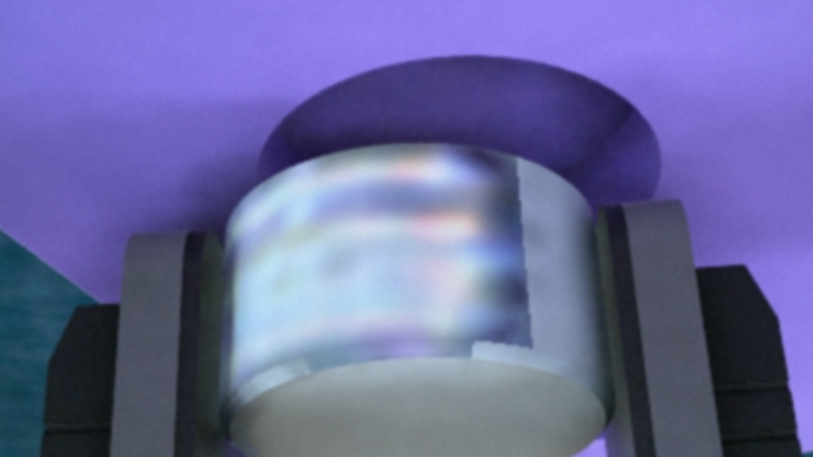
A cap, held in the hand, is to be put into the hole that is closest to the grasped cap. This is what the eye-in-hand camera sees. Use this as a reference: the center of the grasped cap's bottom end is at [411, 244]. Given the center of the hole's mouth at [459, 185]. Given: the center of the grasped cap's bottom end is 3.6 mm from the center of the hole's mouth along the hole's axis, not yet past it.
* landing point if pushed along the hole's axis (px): [410, 211]
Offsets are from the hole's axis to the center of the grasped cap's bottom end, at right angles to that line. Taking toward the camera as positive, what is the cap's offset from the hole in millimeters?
-4 mm
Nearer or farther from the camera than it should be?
farther
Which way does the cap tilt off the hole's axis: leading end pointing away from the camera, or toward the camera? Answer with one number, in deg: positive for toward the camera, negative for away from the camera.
+2
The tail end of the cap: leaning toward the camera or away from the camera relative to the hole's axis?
away
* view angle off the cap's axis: 62°
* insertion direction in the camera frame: [-0.05, -0.87, 0.50]
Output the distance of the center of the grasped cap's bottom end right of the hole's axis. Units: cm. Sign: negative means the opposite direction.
-0.5
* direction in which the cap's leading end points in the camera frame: [-0.05, -0.89, 0.46]
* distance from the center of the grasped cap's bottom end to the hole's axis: 0.6 cm
